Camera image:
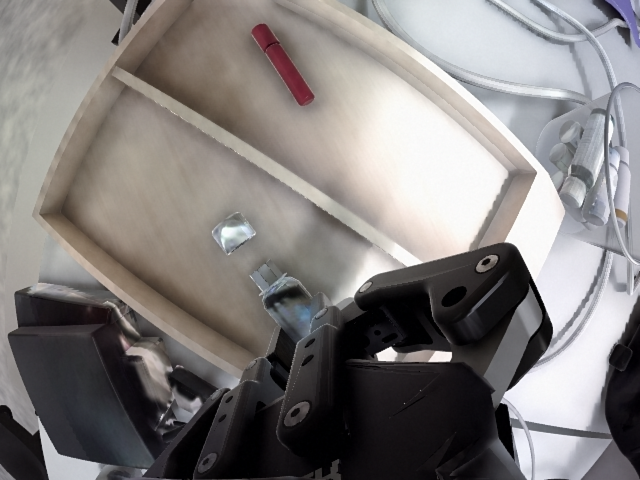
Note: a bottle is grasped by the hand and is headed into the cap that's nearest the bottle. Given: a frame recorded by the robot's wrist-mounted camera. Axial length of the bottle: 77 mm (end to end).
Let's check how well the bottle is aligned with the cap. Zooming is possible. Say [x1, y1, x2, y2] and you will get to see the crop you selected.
[190, 180, 340, 330]
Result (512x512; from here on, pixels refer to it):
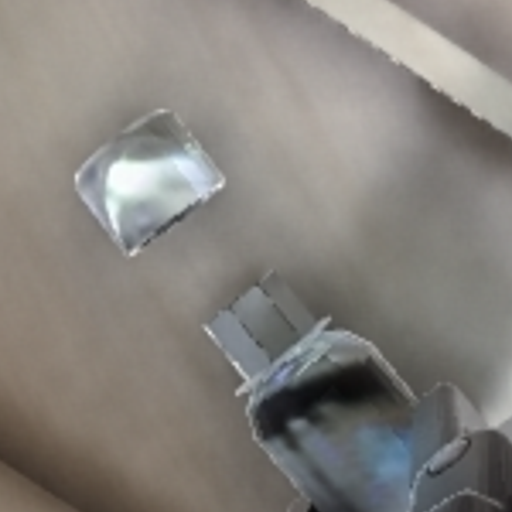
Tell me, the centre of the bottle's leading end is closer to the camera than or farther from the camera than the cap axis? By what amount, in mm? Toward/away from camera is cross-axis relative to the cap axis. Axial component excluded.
Hard to tell from this view: probably between 2.0 mm closer and 27.0 mm farther. I'd look again from closer, or from another side.
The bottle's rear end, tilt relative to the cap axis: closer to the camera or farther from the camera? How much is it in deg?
Closer, 1 degree
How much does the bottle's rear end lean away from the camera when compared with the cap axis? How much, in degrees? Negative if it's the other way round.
-1
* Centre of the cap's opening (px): (176, 218)
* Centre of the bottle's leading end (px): (238, 298)
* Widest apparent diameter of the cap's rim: 106 px
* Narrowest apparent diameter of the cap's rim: 7 px
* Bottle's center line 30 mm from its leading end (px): (371, 458)
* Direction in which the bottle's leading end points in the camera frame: [-0.62, -0.78, -0.06]
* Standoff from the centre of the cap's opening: 14.2 mm
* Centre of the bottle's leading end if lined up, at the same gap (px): (238, 298)
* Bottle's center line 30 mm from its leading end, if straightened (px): (369, 459)
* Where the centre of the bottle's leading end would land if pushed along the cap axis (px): (177, 219)
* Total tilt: 1 degree
